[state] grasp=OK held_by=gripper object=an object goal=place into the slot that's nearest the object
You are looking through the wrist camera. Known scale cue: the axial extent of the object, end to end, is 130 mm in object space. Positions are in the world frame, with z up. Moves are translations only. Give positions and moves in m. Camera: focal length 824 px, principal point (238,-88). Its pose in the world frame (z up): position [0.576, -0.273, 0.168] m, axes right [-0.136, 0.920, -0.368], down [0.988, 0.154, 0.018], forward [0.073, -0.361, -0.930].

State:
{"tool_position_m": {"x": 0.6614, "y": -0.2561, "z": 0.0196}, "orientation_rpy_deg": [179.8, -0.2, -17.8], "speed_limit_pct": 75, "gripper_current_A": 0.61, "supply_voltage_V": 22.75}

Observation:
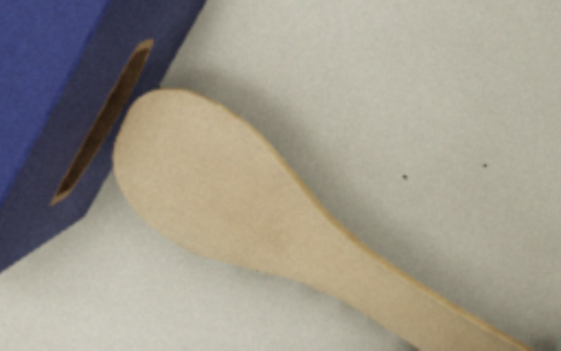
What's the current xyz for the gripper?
{"x": 0.6614, "y": -0.2561, "z": 0.0196}
